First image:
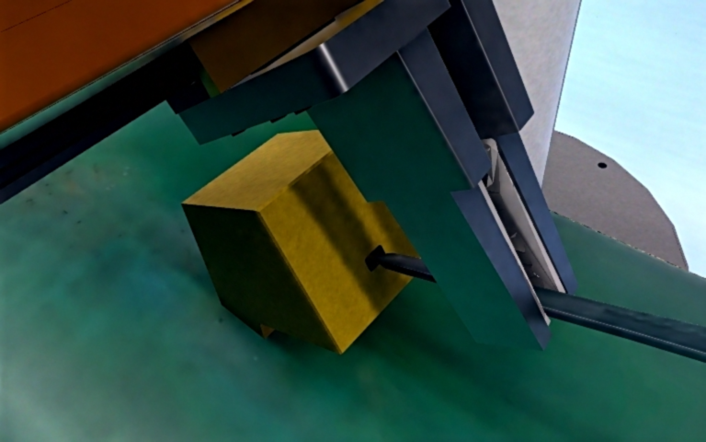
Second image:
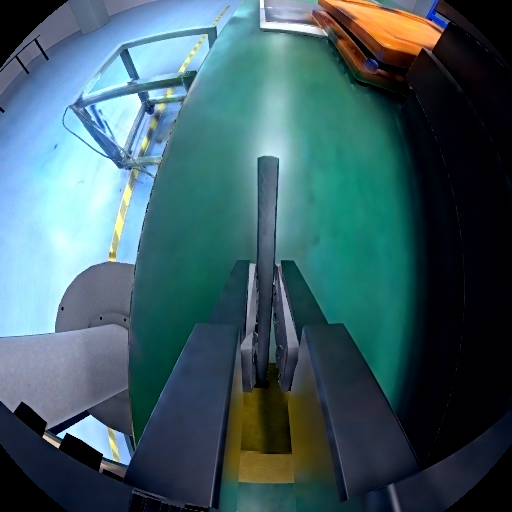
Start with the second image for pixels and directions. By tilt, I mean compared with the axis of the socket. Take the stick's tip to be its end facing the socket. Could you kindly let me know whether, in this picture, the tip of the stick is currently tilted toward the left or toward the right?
The tip is tilted toward the right.
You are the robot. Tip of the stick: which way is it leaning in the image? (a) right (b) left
a
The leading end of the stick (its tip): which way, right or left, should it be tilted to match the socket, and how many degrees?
Left, 6°
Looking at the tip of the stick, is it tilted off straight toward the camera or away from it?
Toward
